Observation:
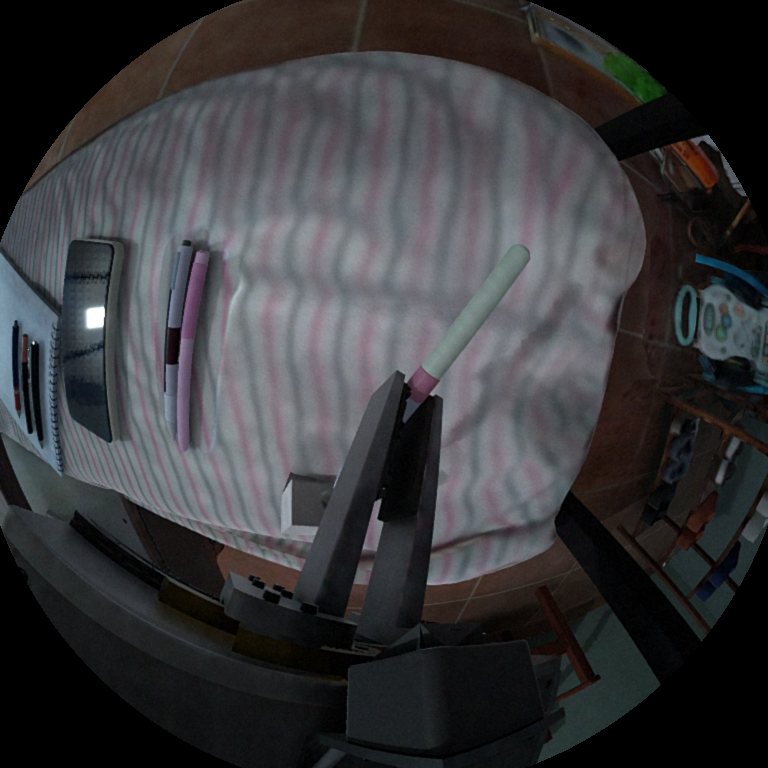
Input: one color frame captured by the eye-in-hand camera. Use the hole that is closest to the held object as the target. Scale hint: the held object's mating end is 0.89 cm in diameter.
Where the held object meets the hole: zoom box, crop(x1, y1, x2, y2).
crop(280, 440, 380, 540)
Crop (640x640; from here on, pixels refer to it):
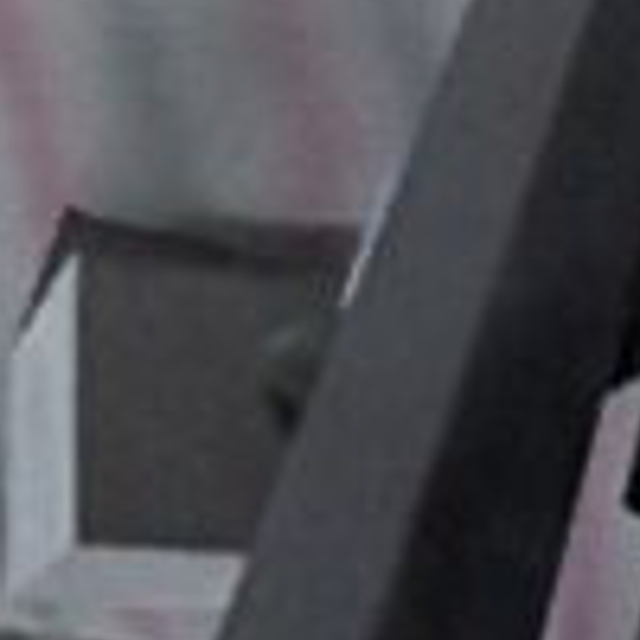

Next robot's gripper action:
Tilt the held object's rear end 9° left and 20° down in the image, pivoting on its leading end. Shift the held object 1.8 mm right and 2.6 mm down in the image. Then slide it straight in.

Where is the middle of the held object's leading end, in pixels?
(358, 310)

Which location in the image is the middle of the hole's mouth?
(326, 385)

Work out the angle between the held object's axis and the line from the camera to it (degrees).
46

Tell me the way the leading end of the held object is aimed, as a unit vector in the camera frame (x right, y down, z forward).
[-0.55, 0.75, 0.35]

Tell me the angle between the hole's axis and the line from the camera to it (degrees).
23

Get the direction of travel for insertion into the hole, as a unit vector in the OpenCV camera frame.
[-0.45, 0.57, 0.68]

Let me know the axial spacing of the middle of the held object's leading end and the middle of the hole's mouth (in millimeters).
13.2

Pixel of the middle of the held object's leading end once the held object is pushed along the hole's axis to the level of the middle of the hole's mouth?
(308, 352)
